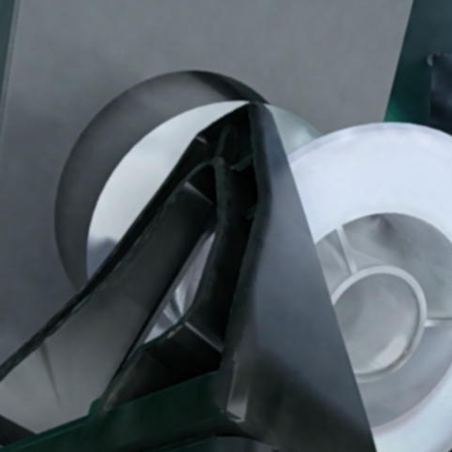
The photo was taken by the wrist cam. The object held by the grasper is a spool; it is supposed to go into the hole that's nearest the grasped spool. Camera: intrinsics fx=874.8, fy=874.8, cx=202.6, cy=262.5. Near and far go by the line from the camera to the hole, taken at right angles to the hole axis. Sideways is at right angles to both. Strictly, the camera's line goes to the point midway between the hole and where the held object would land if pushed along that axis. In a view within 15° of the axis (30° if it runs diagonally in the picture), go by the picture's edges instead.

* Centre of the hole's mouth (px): (186, 207)
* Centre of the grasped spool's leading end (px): (230, 248)
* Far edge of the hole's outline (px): (280, 258)
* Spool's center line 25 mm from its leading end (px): (283, 279)
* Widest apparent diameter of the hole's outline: 272 px
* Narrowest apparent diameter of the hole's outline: 234 px
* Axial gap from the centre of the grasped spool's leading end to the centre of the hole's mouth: 23.8 mm
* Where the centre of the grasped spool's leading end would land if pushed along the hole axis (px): (179, 220)
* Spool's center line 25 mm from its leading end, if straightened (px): (295, 283)

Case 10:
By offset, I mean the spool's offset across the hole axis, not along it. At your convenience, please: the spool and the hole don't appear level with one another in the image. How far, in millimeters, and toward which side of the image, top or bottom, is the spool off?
Toward the bottom, 3.5 mm

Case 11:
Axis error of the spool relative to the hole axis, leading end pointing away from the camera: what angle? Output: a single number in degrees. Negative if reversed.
+7

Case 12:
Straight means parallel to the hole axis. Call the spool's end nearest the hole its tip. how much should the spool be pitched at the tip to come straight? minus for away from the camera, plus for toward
+7°
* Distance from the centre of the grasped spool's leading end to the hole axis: 3.5 mm
